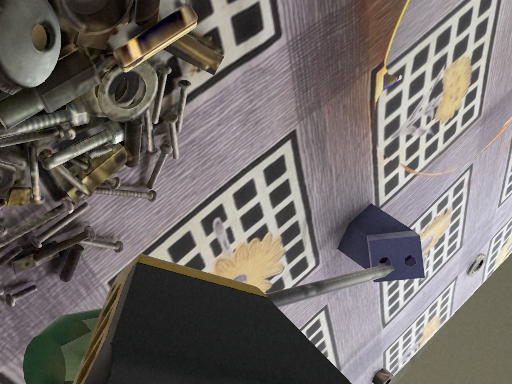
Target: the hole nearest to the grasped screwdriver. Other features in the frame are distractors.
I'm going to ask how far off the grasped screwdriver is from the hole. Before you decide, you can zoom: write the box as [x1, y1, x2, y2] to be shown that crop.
[360, 200, 460, 300]
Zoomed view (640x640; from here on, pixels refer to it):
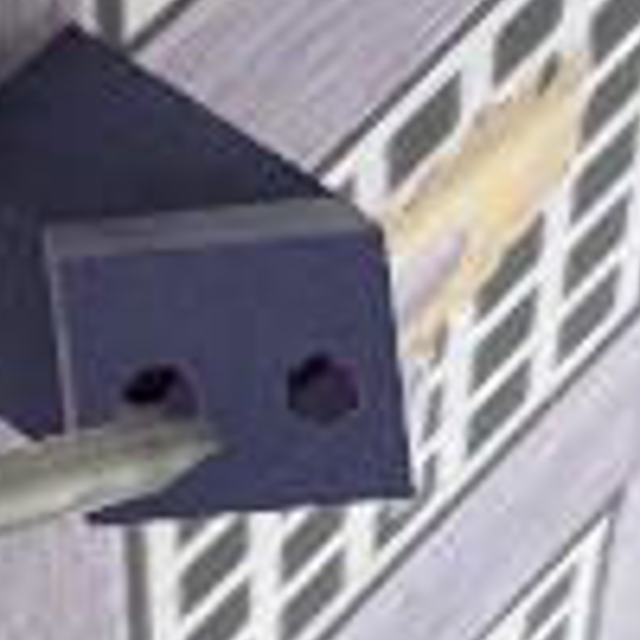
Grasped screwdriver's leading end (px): x=206, y=437
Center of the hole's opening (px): x=159, y=406
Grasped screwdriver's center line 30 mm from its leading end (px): x=74, y=470
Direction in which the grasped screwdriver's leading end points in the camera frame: [0.54, 0.02, 0.84]
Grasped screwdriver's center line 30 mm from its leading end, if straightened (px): x=237, y=495
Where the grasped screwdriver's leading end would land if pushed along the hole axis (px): x=182, y=393
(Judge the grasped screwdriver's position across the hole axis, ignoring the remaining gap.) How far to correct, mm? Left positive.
2.1 mm
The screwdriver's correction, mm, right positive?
-2.1 mm
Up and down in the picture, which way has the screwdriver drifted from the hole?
Up
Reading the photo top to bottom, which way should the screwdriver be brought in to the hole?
Toward the bottom
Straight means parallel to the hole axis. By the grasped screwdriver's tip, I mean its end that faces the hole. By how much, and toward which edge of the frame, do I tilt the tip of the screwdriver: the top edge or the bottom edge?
2° toward the top edge
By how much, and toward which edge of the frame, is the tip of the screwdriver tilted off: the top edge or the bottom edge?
2° toward the bottom edge
